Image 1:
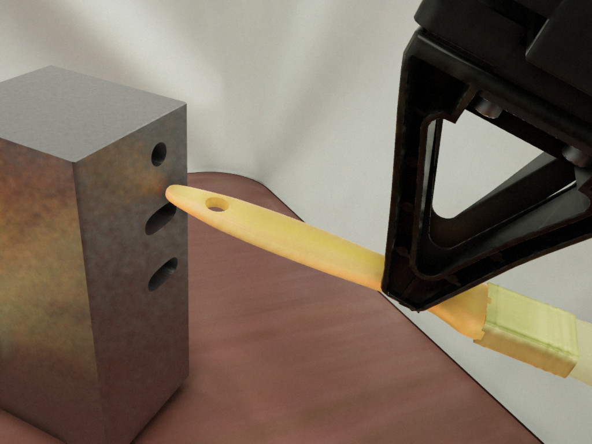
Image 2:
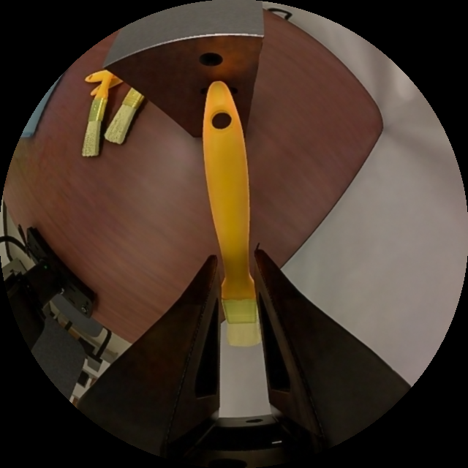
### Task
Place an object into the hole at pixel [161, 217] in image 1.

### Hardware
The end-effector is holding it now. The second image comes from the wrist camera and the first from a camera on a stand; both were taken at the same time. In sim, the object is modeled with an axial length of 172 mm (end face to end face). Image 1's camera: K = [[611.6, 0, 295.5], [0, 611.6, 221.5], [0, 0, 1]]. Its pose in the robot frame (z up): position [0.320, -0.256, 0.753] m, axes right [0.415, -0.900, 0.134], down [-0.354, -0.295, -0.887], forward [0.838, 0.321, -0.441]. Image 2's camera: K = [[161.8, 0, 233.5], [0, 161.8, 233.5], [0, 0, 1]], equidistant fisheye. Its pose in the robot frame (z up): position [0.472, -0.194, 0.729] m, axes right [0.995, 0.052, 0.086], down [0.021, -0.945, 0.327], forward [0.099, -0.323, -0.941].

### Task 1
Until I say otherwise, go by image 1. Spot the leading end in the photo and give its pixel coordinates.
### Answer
(166, 190)
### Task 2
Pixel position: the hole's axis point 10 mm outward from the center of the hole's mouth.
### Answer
(187, 227)
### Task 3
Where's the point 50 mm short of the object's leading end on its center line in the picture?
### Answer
(313, 246)
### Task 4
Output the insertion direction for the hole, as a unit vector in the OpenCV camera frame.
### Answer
[-0.90, -0.30, 0.32]
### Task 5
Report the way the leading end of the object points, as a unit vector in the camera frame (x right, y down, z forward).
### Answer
[-0.93, -0.35, 0.13]
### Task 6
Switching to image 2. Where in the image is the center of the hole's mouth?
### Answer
(218, 90)
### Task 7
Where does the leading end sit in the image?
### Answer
(217, 81)
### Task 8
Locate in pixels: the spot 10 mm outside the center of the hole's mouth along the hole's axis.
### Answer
(216, 109)
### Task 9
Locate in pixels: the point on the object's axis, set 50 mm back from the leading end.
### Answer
(229, 201)
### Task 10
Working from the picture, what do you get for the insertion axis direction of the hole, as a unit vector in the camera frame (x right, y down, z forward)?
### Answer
[0.05, -0.94, -0.32]
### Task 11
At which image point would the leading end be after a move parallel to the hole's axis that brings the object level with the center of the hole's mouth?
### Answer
(217, 78)
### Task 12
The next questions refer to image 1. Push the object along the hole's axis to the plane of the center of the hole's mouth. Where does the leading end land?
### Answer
(162, 188)
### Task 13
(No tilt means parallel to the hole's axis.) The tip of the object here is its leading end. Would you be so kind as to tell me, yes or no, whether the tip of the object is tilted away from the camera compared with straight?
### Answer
No
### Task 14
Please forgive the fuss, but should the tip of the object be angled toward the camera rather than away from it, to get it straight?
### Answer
No
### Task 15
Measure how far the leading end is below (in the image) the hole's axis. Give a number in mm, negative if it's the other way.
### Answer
-9
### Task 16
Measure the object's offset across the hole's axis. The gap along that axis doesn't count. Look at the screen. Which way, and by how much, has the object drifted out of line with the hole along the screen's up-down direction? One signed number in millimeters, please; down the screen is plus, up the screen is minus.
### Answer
-9 mm
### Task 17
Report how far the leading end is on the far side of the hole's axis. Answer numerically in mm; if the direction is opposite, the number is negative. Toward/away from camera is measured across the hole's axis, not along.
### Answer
-6
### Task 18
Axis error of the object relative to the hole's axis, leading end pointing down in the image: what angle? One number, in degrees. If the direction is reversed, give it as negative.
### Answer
-2
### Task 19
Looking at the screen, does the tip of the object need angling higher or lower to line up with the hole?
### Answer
Lower
